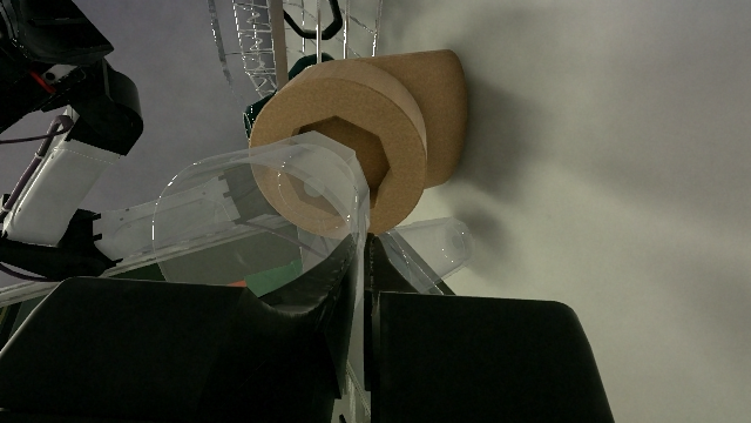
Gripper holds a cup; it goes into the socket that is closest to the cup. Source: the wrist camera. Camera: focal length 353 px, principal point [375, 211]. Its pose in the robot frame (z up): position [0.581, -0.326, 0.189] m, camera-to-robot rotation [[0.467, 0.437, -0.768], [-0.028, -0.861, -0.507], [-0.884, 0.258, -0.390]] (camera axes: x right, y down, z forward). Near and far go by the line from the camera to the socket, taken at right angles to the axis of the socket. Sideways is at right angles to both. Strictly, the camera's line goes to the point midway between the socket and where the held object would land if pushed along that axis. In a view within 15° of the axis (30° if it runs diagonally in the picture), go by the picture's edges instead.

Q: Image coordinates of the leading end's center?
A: [315, 185]

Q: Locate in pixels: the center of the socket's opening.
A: [336, 170]

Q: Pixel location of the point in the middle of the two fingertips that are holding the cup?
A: [363, 229]

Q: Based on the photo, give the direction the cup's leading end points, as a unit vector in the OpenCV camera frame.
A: [0.10, -0.41, 0.91]

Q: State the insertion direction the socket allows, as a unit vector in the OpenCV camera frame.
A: [0.10, -0.57, 0.81]

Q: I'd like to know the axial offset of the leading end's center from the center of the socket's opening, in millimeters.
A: 22 mm

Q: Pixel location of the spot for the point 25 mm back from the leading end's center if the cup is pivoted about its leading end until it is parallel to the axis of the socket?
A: [304, 208]

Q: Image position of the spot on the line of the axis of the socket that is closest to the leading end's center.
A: [330, 187]

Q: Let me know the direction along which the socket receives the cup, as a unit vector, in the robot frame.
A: [-0.83, 0.08, -0.55]

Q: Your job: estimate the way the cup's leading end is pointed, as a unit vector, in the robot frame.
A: [-0.83, -0.11, -0.55]

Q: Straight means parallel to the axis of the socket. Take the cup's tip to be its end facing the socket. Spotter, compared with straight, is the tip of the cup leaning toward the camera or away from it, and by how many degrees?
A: Away from the camera, 10.0°

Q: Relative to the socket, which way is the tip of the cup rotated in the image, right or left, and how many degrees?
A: Right, 4.6 degrees

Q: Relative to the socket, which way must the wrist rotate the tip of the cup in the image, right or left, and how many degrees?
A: Left, 4.6 degrees
